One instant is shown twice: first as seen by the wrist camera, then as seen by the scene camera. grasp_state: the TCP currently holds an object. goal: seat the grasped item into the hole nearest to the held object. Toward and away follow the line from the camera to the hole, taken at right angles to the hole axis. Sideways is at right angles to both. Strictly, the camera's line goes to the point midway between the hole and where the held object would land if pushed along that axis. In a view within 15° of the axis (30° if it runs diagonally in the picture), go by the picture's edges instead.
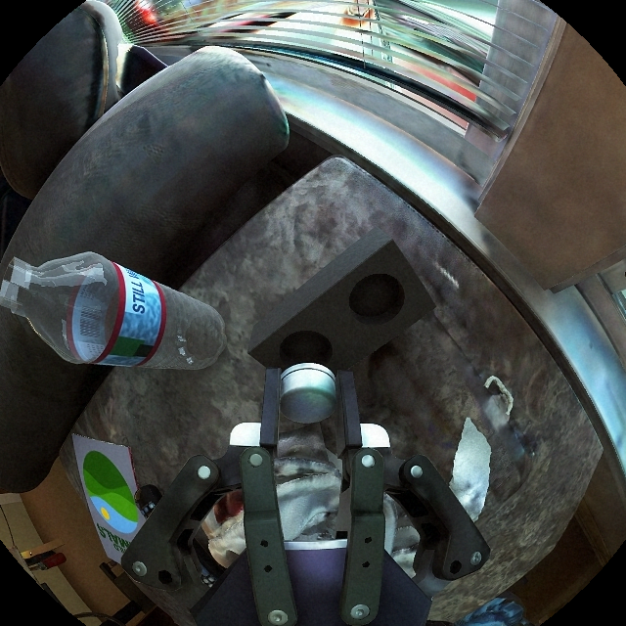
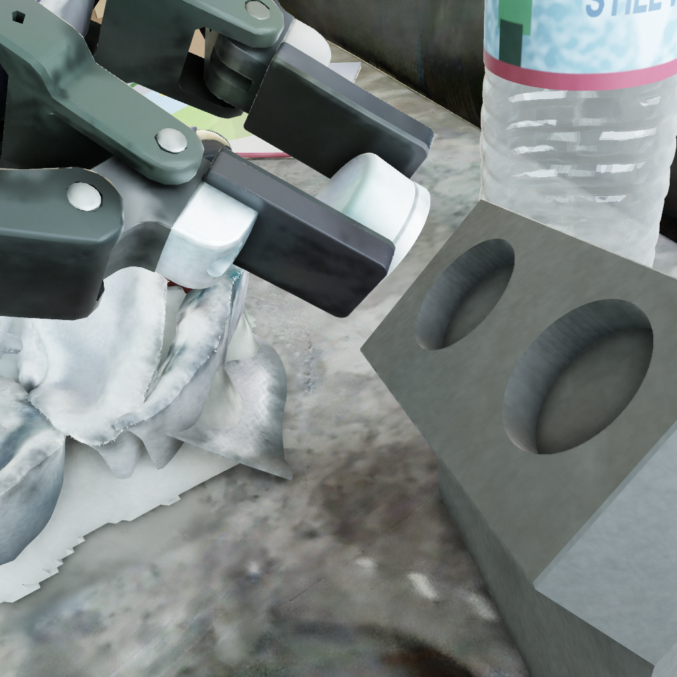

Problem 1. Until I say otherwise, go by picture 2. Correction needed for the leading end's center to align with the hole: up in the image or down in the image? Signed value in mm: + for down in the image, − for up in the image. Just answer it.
-2.4
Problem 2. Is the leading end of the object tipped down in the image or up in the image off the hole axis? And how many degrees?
1 deg up
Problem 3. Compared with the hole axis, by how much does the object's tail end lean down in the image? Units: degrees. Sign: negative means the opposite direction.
1
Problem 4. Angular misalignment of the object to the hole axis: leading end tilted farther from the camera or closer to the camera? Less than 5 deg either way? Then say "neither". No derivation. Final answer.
neither
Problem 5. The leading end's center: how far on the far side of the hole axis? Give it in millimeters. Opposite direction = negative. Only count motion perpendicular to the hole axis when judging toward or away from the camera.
2.0
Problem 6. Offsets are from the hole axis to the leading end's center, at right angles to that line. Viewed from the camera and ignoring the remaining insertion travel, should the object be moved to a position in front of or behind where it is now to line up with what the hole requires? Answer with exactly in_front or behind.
in_front
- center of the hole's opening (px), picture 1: (305, 352)
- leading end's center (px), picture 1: (307, 384)
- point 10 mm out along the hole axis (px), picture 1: (306, 364)
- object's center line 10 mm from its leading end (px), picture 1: (308, 399)
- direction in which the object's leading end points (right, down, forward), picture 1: [-0.06, -0.51, 0.86]
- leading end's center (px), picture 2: (382, 243)
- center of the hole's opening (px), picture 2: (462, 293)
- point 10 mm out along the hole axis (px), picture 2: (430, 267)
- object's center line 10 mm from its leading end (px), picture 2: (347, 215)
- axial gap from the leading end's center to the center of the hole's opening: 21.3 mm
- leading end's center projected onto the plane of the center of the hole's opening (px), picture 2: (452, 299)
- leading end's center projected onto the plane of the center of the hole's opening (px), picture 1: (305, 357)
